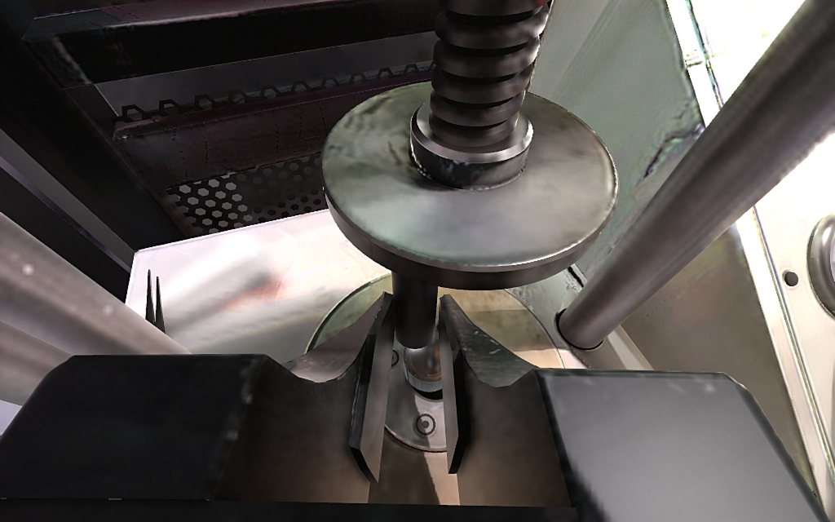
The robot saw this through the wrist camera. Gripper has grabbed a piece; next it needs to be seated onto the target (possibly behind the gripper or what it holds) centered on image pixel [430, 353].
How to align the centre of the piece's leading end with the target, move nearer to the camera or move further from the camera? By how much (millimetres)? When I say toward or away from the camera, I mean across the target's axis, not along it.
nearer, 7 mm
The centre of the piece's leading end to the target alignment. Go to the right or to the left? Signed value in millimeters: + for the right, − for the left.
8
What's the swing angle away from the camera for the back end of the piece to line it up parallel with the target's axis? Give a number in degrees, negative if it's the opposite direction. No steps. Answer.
-10
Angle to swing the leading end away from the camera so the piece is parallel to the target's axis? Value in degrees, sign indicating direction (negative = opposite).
10
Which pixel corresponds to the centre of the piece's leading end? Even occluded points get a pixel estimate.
[414, 332]
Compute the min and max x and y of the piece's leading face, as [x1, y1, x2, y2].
[394, 316, 434, 350]
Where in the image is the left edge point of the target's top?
[403, 351]
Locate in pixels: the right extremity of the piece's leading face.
[434, 334]
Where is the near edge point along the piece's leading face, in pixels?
[413, 350]
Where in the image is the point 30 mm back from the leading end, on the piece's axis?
[415, 287]
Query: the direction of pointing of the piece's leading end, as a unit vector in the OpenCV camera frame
[-0.01, 0.73, 0.68]
